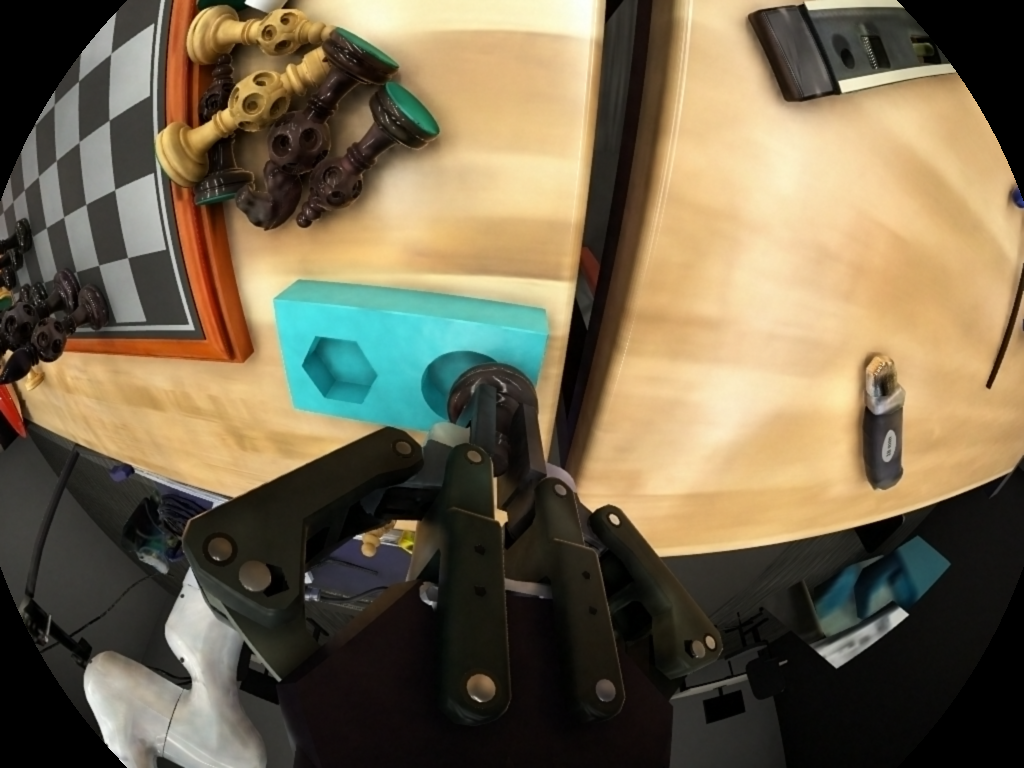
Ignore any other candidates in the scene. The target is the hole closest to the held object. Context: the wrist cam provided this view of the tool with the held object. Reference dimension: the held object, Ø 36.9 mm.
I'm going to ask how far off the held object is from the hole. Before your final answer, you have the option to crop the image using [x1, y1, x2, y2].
[380, 250, 600, 470]
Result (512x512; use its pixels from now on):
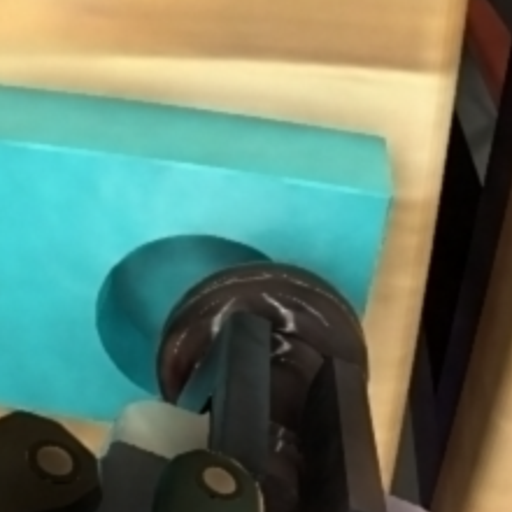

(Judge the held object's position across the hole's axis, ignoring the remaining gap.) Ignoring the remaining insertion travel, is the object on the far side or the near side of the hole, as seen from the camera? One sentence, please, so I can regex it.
It is on the near side.

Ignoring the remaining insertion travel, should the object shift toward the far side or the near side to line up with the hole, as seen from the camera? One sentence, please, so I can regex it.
It should shift toward the far side.

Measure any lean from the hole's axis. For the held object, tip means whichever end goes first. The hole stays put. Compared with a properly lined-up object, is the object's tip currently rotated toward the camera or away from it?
The tip is rotated 3° away from the camera.

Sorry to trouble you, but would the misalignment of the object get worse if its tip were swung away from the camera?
Yes

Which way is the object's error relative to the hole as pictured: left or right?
Right

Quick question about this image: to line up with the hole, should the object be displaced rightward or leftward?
It should be displaced leftward.
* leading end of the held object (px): [263, 347]
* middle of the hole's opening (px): [200, 326]
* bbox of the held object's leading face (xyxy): [161, 257, 364, 425]
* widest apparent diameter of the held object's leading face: 203 px
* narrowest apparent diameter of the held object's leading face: 168 px
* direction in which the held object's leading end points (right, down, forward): [-0.03, -0.54, 0.84]
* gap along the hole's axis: 6.8 mm
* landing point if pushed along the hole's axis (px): [265, 325]
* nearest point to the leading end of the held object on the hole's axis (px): [195, 349]
